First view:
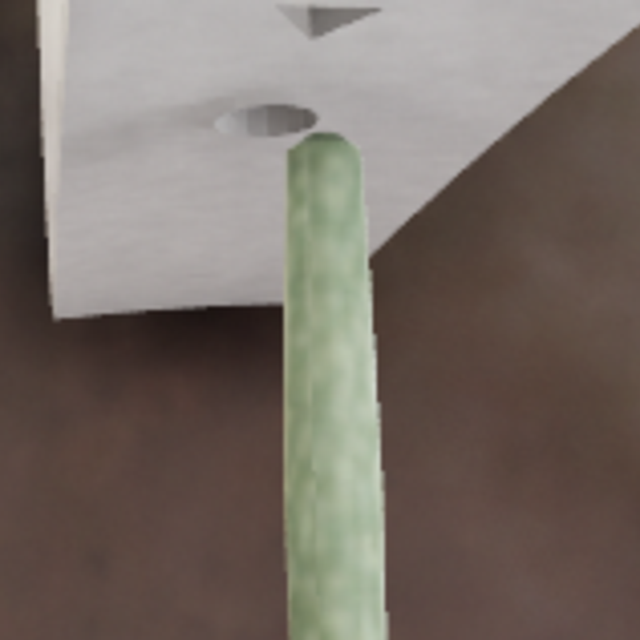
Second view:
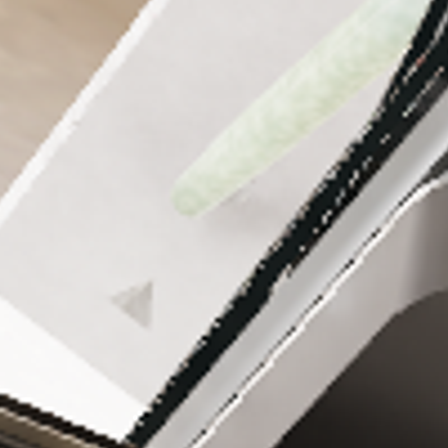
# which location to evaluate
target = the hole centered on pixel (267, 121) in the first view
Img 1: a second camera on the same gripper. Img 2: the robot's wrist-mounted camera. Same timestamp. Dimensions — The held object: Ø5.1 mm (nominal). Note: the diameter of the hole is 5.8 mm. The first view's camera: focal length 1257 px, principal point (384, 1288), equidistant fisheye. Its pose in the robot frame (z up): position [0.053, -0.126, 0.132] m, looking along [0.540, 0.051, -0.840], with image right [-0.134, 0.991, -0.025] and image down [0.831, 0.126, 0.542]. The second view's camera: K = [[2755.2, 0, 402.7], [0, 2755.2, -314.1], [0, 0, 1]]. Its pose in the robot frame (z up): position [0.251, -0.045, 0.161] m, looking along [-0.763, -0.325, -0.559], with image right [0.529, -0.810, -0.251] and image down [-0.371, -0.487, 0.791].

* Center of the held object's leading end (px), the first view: (322, 137)
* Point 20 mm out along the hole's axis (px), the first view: (283, 426)
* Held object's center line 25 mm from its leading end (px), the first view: (335, 556)
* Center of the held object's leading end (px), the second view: (187, 199)
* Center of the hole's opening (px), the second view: (224, 175)
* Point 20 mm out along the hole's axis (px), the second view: (297, 105)
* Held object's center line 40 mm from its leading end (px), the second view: (350, 58)
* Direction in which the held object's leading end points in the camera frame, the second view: [-0.39, 0.44, 0.81]
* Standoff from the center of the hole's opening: 3.3 mm
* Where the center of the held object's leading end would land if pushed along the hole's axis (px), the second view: (176, 210)
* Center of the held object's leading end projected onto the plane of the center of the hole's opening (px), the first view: (320, 87)
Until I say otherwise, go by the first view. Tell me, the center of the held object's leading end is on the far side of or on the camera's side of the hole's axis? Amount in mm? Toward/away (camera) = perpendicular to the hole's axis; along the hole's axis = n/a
Camera's side, 5.3 mm
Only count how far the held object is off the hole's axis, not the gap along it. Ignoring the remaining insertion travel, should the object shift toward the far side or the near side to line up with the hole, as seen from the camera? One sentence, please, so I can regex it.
It should shift toward the far side.
